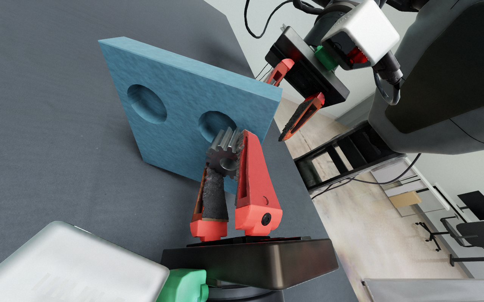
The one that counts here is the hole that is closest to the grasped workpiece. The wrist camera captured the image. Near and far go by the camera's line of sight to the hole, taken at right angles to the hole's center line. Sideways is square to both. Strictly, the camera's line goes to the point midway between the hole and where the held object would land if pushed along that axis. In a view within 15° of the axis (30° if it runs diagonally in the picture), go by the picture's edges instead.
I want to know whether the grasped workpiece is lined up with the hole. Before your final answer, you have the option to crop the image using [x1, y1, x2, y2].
[160, 50, 310, 200]
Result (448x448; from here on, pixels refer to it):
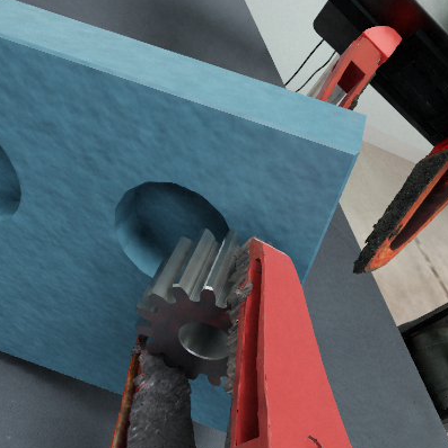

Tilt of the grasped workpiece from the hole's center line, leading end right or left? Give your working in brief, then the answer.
Leading end at (227, 283)
20 mm back along its center line: (210, 328)
If it were straight, that would be at (207, 326)
The difference has a component of 3.3 px right
At about 3.46 px/mm, that's 3.3 / 3.46 = 1.0 mm
Its back end leans asin(1.0 / 20) = 3° that way, so its leading end points left
Answer: left

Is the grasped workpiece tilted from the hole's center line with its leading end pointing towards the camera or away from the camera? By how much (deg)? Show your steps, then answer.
Leading end at (227, 283)
20 mm back along its center line: (210, 328)
If it were straight, that would be at (207, 326)
The difference has a component of 0.7 px away from the camera
At about 2.29 px/mm, that's 0.7 / 2.29 = 0.3 mm
Its back end leans asin(0.3 / 20) = 1° that way, so its leading end points towards the camera
Answer: 1° towards

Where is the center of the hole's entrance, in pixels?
(173, 240)

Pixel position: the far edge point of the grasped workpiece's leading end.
(203, 319)

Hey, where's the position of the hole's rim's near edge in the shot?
(196, 192)

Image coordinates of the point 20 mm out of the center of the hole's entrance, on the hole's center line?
(149, 276)

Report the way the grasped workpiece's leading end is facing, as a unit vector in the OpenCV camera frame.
[0.22, -0.68, 0.70]

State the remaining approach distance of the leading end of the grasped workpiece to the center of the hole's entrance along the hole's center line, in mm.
10.3 mm

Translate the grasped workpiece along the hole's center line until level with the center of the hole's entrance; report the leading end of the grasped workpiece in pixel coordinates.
(236, 263)
